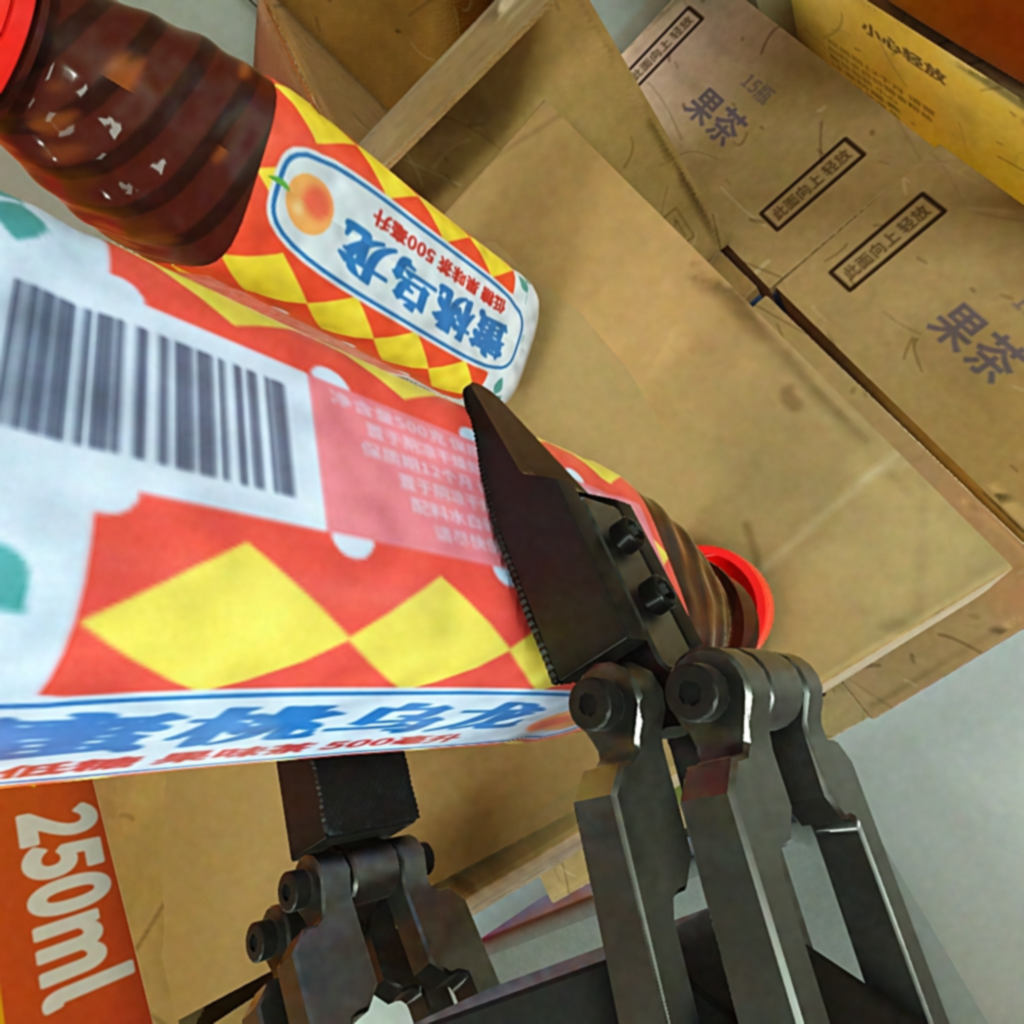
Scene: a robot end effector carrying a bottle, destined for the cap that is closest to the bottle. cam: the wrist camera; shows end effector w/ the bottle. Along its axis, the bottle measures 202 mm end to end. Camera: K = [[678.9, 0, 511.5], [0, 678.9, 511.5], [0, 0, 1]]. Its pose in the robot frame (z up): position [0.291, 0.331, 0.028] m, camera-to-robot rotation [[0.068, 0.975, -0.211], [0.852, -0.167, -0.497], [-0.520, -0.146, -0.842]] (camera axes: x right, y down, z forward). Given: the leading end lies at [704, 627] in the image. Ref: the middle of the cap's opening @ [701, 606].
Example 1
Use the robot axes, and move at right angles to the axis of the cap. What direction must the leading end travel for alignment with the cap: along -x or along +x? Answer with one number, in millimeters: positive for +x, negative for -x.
-7.0
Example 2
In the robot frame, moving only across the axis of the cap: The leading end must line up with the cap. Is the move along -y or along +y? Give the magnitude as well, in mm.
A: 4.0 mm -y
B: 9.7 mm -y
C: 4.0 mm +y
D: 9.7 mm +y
A
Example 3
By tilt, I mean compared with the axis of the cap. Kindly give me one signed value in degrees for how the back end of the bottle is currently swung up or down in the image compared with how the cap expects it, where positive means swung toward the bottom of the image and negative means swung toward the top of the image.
-4°
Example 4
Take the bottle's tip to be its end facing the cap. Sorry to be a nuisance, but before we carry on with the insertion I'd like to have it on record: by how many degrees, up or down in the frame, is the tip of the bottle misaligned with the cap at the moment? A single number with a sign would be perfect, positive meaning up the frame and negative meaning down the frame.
-4°
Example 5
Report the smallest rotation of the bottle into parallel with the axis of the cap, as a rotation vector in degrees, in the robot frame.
[-12, 5, 0]
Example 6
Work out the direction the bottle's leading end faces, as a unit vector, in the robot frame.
[0.09, 0.21, -0.97]
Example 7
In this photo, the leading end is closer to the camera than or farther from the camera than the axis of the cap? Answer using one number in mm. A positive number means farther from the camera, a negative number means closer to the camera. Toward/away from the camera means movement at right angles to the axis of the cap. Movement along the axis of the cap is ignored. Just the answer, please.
-5.0
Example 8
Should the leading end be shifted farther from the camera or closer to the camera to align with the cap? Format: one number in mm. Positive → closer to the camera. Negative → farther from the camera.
-5.0
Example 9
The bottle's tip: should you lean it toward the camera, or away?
away
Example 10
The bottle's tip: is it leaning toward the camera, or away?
toward
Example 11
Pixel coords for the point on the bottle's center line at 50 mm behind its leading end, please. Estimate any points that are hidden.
[606, 611]
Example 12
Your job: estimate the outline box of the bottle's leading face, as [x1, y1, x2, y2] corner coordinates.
[656, 571, 759, 685]
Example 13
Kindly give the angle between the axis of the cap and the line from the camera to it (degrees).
16 degrees
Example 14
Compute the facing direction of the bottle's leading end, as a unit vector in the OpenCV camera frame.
[0.69, 0.20, 0.70]
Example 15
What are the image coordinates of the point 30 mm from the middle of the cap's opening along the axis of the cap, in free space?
[671, 603]
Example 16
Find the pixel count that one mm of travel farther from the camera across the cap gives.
3.1
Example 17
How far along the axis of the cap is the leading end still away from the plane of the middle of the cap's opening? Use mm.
13.4 mm
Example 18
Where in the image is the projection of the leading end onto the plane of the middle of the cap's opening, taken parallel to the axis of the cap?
[716, 627]
